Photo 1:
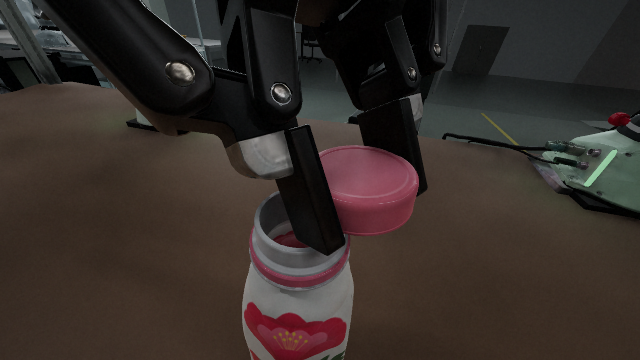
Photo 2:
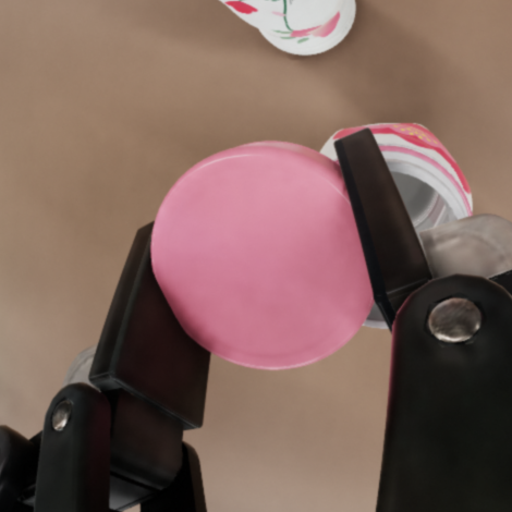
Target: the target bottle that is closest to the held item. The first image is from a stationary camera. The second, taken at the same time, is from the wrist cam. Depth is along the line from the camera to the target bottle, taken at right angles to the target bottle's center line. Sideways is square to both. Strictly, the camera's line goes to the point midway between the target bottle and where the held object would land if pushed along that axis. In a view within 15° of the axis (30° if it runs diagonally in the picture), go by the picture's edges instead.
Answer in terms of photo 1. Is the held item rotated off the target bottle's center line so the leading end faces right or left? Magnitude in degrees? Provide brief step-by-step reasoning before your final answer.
Leading end at (356, 195)
10 mm back along its center line: (358, 173)
If it were straight, that would be at (361, 173)
The difference has a component of 2.2 px left
At about 2.85 px/mm, that's 2.2 / 2.85 = 0.8 mm
Its tail end leans asin(0.8 / 10) = 5° that way, so its leading end points right
So: Right, 5°
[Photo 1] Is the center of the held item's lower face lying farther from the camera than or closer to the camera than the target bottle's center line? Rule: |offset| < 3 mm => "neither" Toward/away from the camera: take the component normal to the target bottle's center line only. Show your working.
Photo 1: leading end at (356, 195), target bottle at (301, 213)
Photo 2: leading end at (272, 248), target bottle at (385, 250)
Let g be the gap along the axis, d the offset away from photo 1's camera, and s the offset to the right in photo 1
s ≈ 20.1 mm
In photo 1 it looks 6.8 mm out along the axis: 0.71 g + 0.69 d - 0.12 s = 6.8
In photo 2 it looks 0.2 mm out along the axis: 0.25 g + 0.9 d - 0.36 s = 0.2
Solving: g = 6.8 mm, d = 6.4 mm
So: Farther
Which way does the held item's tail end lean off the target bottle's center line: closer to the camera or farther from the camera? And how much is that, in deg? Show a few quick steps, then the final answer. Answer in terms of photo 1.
If it were straight, the held item would be seen about 52° from end-on
It's seen about 52° from end-on
Its tail end leans 52 - 52 = 0°
So: 0°
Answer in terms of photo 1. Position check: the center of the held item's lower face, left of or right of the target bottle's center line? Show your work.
Leading end at (356, 195), target bottle at (301, 213)
Gap along the axis ≈ 6.5 mm
Pushed straight on, it lands at (354, 208)
Its miss has a component of 51.9 px right
Scale that way ≈ 2.58 px/mm
Offset = 51.9 / 2.58 = 20.1 mm
So: Right
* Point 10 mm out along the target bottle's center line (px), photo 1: (301, 193)
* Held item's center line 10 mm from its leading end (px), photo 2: (259, 266)
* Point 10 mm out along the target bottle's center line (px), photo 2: (385, 264)
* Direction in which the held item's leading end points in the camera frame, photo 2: [0.20, -0.32, 0.93]
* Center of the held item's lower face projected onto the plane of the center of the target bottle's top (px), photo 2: (280, 240)
